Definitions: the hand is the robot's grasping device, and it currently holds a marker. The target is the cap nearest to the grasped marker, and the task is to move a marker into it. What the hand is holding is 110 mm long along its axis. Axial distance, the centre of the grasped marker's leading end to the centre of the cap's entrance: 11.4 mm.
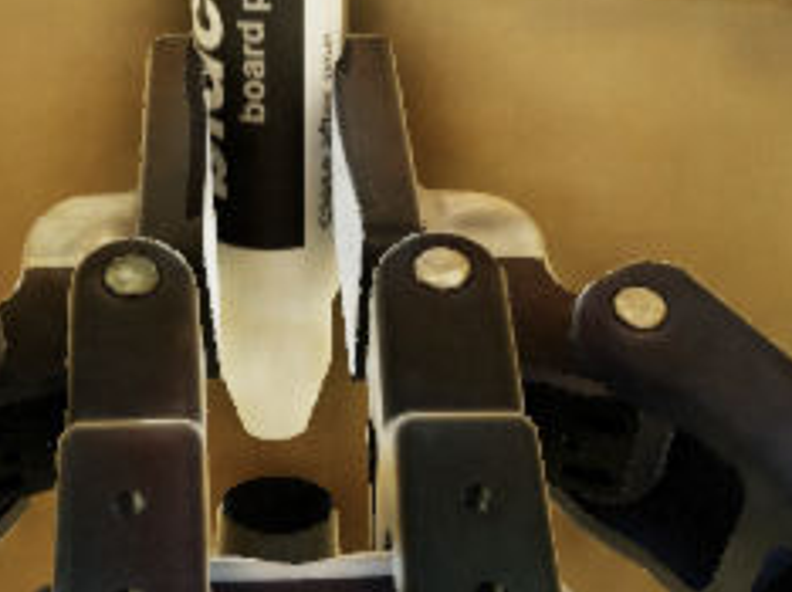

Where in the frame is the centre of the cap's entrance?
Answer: (277,506)
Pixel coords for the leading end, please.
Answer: (275,423)
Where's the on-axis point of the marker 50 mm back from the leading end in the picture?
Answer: (269,51)
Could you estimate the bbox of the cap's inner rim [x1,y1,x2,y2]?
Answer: [221, 478, 333, 536]
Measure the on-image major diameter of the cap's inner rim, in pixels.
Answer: 112 px
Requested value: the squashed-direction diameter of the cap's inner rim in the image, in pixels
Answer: 58 px
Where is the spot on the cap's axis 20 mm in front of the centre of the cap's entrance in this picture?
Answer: (278,370)
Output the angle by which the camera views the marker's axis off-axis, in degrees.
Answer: 59 deg
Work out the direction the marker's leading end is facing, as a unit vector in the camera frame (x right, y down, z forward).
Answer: [0.01, 0.95, 0.31]
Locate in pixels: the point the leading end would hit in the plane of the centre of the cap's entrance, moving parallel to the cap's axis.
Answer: (274,498)
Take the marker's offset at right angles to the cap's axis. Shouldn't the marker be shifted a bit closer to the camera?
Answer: Yes
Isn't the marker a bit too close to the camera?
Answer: No
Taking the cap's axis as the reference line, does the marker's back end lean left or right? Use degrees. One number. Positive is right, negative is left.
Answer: -1
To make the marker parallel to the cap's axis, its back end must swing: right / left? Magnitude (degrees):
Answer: right, 1 deg
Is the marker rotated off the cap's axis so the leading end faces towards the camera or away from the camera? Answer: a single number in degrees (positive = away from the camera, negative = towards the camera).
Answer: +3
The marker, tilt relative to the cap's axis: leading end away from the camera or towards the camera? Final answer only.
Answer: away
